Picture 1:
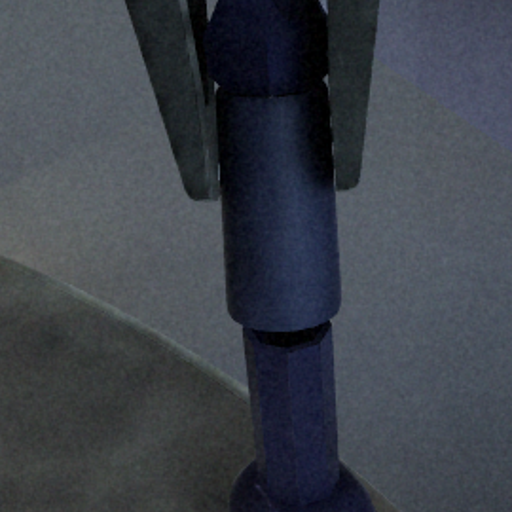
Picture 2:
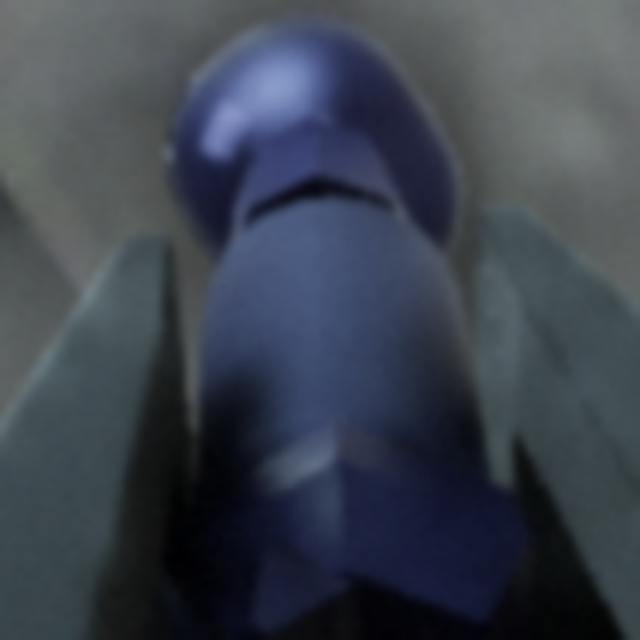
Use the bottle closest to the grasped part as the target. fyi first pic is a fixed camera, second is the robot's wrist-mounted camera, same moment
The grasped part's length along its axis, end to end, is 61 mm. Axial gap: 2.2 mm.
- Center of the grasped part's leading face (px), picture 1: [284, 306]
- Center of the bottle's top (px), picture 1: [287, 326]
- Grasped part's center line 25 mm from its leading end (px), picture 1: [276, 172]
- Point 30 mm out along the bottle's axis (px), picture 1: [277, 174]
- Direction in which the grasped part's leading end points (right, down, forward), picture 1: [0.05, 0.90, 0.43]
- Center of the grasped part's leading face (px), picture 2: [331, 317]
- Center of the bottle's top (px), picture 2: [324, 271]
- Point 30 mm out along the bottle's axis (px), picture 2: [328, 367]
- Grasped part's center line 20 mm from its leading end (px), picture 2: [338, 422]
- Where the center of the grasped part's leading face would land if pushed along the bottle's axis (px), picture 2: [331, 311]
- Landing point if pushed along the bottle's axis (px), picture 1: [285, 315]

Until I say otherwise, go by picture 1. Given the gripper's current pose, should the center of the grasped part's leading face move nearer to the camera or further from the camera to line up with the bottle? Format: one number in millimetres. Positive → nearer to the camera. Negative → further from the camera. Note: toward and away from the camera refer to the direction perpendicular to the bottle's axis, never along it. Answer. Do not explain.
3.3

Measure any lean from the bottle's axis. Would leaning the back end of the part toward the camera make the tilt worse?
No

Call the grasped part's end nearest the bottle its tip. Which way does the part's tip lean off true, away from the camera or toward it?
Toward

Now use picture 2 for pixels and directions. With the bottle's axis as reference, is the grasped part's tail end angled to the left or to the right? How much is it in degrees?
1° right

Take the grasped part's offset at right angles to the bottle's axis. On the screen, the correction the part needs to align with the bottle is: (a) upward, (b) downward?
(a) upward

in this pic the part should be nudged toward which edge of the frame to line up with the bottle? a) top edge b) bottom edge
a
